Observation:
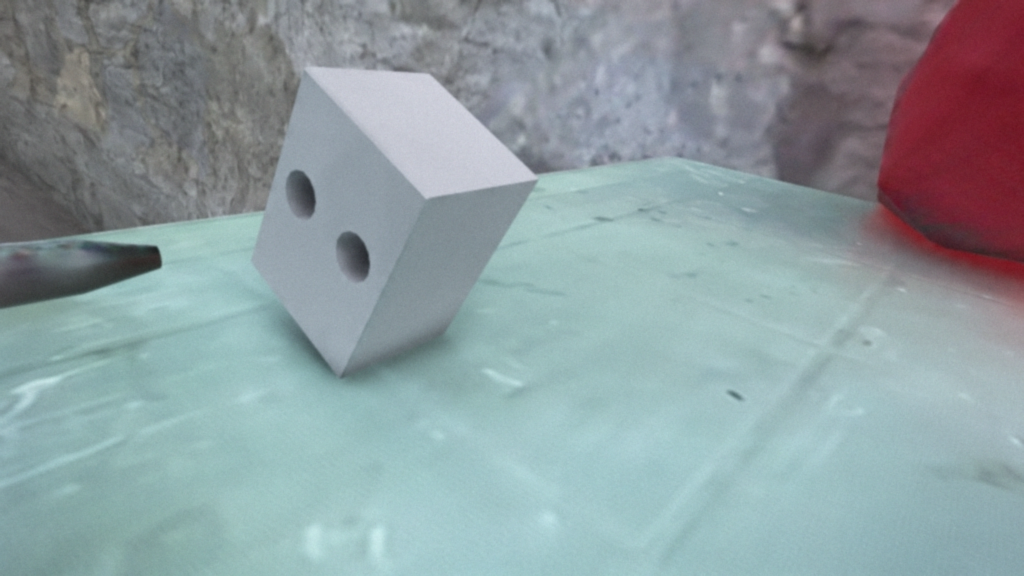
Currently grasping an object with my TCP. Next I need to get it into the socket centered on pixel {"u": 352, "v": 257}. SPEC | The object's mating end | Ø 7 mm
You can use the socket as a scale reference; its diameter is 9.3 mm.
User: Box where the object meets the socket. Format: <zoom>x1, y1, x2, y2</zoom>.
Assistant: <zoom>0, 0, 500, 500</zoom>
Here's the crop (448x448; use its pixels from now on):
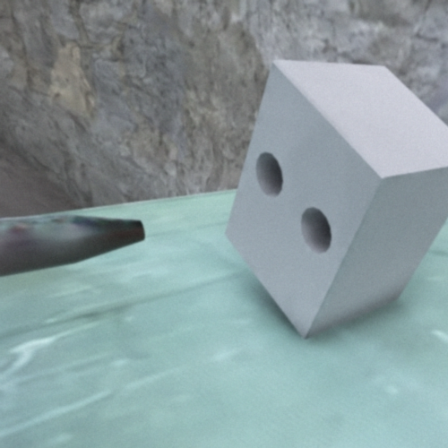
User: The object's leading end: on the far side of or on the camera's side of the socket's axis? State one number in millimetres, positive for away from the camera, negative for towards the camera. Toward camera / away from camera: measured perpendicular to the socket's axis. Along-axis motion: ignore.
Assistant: -6.2
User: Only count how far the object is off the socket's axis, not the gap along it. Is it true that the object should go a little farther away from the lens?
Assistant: Yes
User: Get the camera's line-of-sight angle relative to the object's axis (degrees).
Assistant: 76
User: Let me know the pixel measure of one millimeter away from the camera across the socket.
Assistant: 3.1
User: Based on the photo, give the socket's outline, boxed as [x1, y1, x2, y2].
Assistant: [300, 207, 331, 253]
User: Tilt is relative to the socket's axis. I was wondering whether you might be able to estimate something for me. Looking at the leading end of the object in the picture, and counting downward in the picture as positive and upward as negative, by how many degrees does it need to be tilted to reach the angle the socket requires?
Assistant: -5°
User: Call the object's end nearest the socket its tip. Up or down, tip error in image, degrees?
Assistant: Down 5°
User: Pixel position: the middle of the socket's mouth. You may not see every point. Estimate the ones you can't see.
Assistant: x=315, y=230
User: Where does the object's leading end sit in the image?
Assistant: x=141, y=230
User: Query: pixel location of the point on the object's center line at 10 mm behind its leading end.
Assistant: x=50, y=241
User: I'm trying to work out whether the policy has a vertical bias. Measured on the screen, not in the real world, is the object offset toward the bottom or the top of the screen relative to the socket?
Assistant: Top
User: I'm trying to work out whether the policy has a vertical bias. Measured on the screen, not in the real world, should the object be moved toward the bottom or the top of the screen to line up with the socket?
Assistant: Bottom
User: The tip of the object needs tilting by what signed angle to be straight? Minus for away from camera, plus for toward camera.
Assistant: -5°
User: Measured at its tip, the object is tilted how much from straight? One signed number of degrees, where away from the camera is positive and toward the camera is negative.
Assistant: -5°
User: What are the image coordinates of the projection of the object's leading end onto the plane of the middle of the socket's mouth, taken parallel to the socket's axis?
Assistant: x=327, y=195
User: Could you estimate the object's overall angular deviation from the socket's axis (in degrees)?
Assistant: 7
